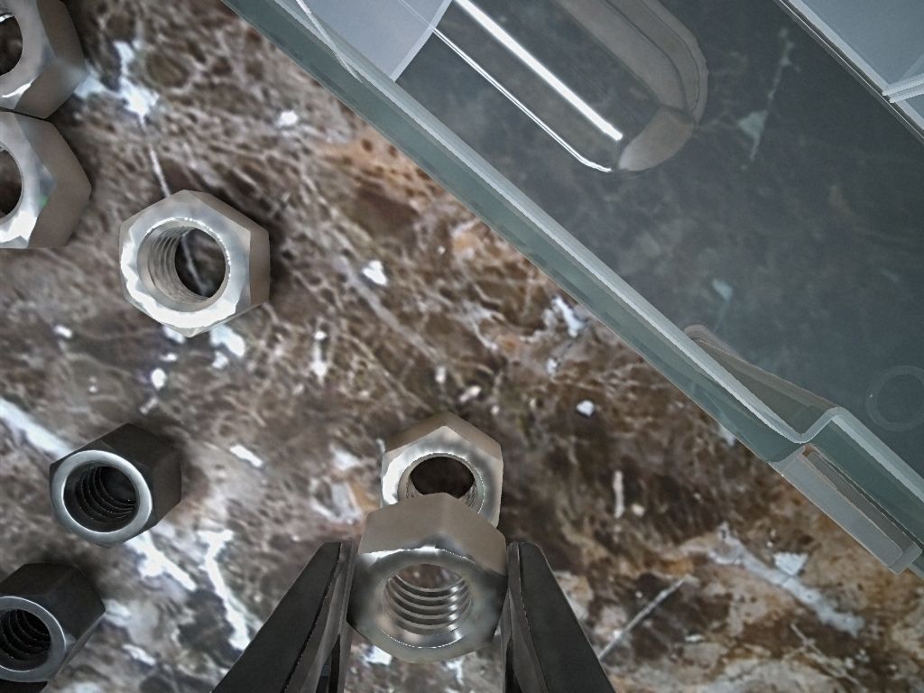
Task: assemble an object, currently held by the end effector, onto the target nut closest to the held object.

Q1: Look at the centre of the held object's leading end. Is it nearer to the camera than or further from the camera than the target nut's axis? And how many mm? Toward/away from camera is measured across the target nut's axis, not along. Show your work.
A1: Leading end at (430,552), target nut at (440,493)
Gap along the axis ≈ 13.6 mm
Pushed straight on, it lands at (434,515)
Its miss has a component of 22.2 px further from the camera
Scale that way ≈ 4.74 px/mm
Offset = 22.2 / 4.74 = 4.7 mm
So: 4.7 mm further
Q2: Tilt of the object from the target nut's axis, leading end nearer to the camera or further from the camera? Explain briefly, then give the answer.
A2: If it were straight, the object would be seen about 31° from end-on
It's seen about 40° from end-on
Its rear end leans 40 - 31 = 9° further from the camera, so its leading end points nearer to the camera
So: Nearer
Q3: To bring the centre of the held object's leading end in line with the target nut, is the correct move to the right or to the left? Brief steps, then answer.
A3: Leading end at (430,552), target nut at (440,493)
Gap along the axis ≈ 13.6 mm
Pushed straight on, it lands at (434,515)
Its miss has a component of 4.0 px to the left
Scale that way ≈ 5.1 px/mm
Offset = 4.0 / 5.1 = 0.8 mm
So: Right
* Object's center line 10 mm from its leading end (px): (426,595)
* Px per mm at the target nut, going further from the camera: 4.8
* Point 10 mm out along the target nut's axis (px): (438,517)
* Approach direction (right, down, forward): [0.01, -0.19, 0.98]
